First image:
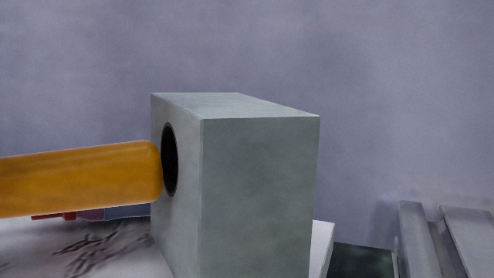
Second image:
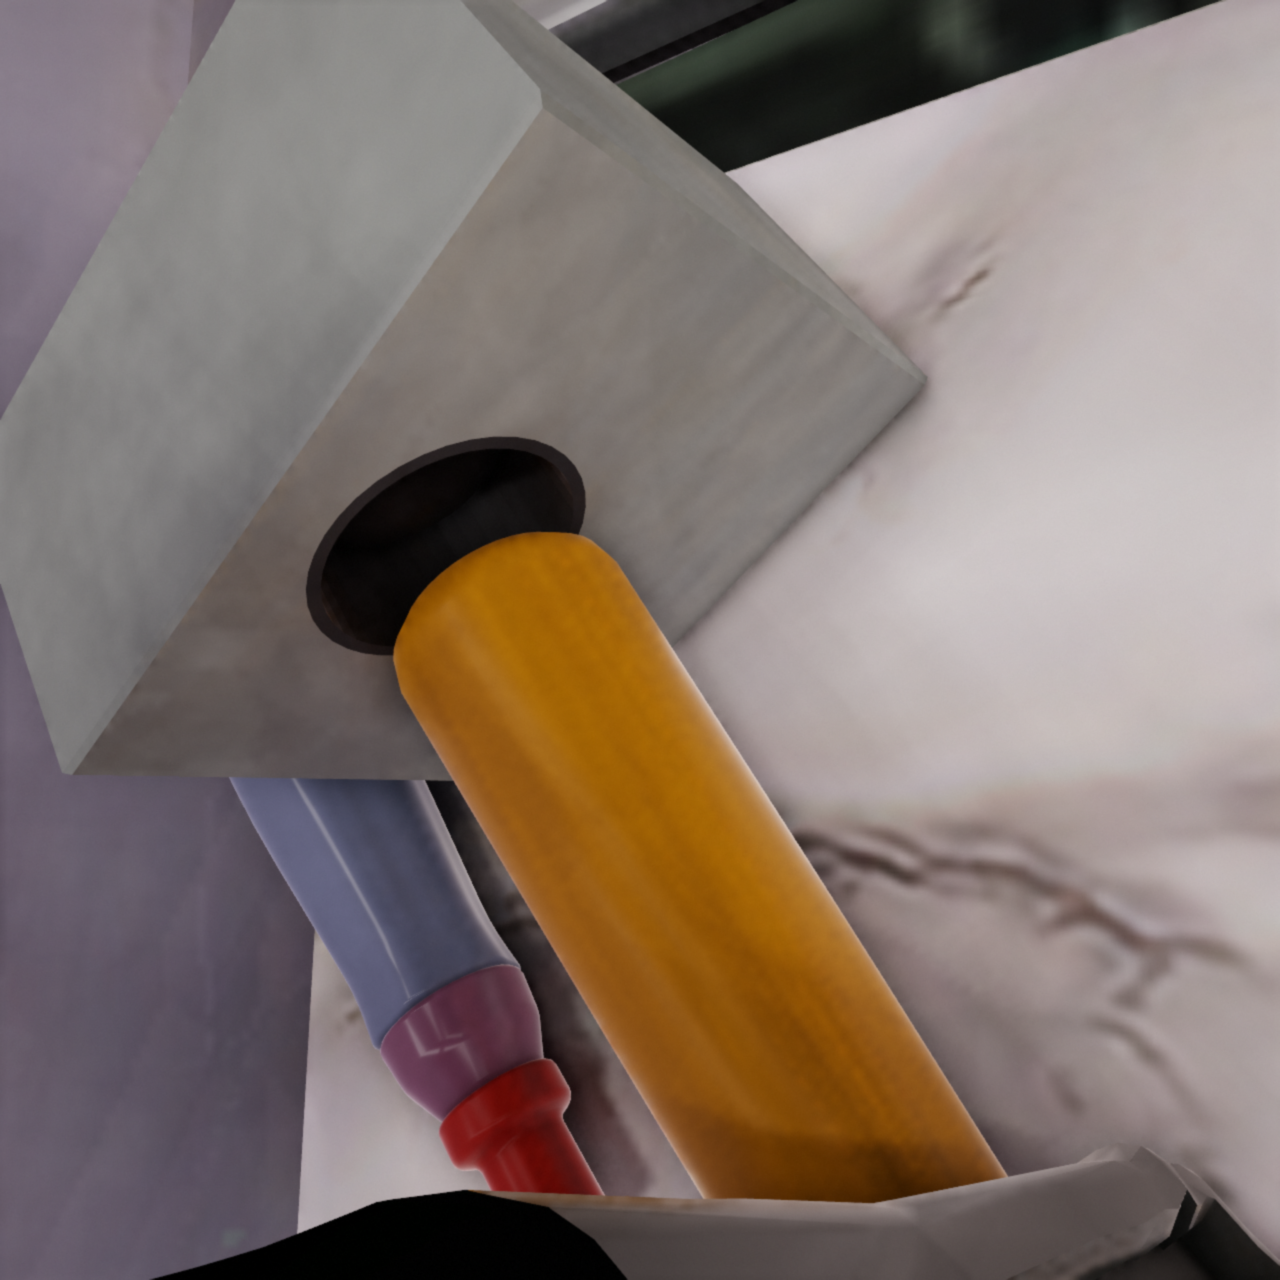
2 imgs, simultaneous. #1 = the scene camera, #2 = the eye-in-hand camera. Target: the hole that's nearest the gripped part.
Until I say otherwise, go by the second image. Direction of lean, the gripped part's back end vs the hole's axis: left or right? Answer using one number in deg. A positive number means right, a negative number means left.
0
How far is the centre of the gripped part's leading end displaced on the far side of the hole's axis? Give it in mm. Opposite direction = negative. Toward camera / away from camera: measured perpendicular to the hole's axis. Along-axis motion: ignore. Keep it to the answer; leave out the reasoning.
3.4
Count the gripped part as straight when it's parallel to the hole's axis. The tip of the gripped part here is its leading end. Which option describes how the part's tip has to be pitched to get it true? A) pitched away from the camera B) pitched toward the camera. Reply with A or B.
A
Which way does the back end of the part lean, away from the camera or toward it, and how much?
Away from the camera, 4 degrees.
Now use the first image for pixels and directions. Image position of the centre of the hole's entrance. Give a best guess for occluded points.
[168, 159]
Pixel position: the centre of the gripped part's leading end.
[159, 169]
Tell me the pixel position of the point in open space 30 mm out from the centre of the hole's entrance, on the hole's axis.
[60, 165]
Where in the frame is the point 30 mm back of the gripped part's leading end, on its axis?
[50, 182]
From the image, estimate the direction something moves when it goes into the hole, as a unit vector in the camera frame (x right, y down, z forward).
[0.92, -0.04, 0.40]
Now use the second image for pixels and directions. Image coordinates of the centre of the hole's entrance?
[453, 554]
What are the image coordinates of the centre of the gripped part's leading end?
[490, 595]
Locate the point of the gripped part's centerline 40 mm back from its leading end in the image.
[786, 1073]
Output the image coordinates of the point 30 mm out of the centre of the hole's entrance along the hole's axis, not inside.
[653, 889]
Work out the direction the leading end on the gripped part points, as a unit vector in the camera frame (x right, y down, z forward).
[-0.51, -0.75, 0.41]
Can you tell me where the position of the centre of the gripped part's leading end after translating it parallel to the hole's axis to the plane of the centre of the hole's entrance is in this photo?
[476, 571]
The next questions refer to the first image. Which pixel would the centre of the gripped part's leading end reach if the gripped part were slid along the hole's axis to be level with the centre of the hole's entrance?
[167, 169]
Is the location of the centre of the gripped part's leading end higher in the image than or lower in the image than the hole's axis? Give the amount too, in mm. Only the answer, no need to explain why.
lower, 2.9 mm
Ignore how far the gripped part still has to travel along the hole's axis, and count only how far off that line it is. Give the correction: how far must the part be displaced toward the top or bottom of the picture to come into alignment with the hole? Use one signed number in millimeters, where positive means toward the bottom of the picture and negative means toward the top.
-2.9 mm
